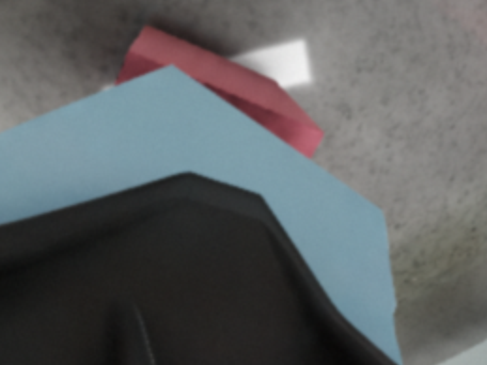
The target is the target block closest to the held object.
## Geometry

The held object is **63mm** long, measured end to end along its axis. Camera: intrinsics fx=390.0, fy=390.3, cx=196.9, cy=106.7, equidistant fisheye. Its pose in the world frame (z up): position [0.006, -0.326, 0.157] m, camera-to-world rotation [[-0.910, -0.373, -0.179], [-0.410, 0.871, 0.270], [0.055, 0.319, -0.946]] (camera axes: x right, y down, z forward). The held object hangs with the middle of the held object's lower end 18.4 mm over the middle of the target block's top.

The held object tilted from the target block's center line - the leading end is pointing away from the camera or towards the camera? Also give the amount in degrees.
7° away
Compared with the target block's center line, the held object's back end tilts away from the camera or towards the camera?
towards
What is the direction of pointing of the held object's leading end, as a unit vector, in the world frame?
[-0.39, -0.09, -0.92]
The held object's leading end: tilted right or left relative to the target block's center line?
right
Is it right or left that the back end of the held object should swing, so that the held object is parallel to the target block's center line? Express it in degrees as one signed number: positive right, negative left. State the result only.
23
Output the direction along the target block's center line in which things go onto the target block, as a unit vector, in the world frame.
[0.00, 0.00, -1.00]
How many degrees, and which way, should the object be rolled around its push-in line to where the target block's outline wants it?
6° counterclockwise.
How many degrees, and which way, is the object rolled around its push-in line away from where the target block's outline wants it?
6° clockwise.
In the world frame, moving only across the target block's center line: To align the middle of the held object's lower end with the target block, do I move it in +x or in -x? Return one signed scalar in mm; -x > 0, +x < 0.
-5.5
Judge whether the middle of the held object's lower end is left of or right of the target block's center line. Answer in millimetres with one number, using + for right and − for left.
4.7
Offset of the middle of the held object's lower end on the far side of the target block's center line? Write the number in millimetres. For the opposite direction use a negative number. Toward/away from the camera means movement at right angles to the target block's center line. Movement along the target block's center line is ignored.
2.9
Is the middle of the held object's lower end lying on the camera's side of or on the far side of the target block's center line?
far side
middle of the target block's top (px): (187, 184)
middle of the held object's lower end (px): (210, 228)
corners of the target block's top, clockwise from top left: (126, 47), (326, 133), (233, 281), (61, 225)
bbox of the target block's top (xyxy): [61, 47, 326, 281]
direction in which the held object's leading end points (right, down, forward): [0.34, -0.23, 0.91]
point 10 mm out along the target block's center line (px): (189, 203)
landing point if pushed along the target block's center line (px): (204, 191)
